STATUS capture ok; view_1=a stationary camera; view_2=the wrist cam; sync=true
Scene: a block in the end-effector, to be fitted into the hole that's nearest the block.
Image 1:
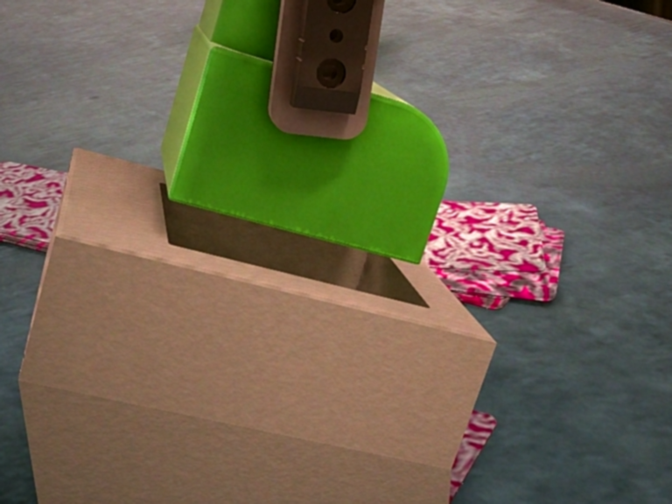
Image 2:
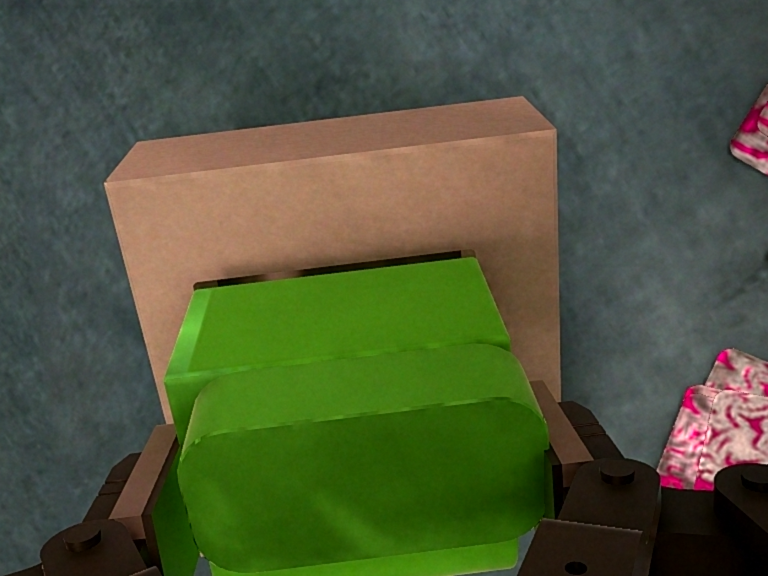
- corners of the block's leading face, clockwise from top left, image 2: (192, 289), (476, 255), (490, 489), (243, 519)
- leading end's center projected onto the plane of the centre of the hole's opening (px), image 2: (351, 375)
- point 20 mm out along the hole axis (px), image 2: (353, 438)
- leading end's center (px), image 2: (352, 396)
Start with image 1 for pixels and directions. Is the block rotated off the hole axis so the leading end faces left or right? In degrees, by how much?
0°
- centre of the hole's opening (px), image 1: (285, 240)
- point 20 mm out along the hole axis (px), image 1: (307, 169)
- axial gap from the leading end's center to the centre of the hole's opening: 9.3 mm
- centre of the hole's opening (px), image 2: (351, 390)
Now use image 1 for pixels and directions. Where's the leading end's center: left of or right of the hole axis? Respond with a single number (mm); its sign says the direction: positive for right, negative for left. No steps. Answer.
-4.0
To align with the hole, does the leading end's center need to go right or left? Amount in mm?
right, 4.0 mm
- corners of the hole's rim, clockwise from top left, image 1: (159, 182), (374, 238), (431, 309), (168, 244)
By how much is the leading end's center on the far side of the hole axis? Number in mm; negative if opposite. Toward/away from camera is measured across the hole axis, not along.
-0.5
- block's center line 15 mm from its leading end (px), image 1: (297, 149)
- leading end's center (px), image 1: (280, 203)
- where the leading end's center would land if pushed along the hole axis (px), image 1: (270, 236)
